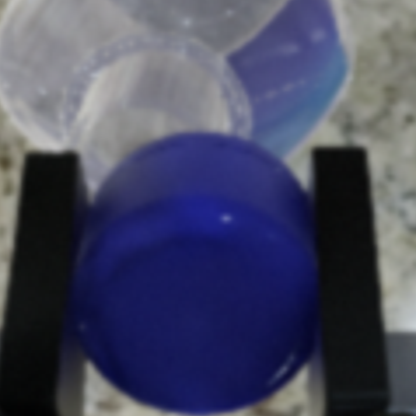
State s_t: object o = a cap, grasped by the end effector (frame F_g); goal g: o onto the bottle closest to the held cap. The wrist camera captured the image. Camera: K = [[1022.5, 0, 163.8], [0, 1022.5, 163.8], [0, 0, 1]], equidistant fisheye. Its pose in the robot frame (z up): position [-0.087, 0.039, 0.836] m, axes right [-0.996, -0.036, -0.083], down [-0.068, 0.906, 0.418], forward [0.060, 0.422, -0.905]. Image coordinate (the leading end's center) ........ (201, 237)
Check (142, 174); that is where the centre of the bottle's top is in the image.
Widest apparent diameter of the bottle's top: 165 px
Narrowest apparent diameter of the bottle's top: 148 px
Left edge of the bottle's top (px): (60, 160)
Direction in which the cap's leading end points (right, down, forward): [0.06, -0.40, 0.92]
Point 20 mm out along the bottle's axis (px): (127, 237)
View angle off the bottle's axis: 26 degrees
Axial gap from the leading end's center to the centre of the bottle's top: 18.4 mm
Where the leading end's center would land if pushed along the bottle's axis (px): (207, 178)
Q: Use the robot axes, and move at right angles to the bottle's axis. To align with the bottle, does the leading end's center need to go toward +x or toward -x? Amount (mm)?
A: 10.0 mm +x
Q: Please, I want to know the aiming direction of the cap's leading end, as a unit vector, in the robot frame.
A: [0.02, 0.02, -1.00]
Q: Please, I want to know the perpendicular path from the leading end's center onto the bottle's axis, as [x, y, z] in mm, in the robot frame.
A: [10.0, 0.0, 0.0]
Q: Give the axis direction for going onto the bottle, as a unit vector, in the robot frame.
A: [0.00, 0.00, -1.00]
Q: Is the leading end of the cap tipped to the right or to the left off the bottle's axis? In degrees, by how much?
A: 1 degree left
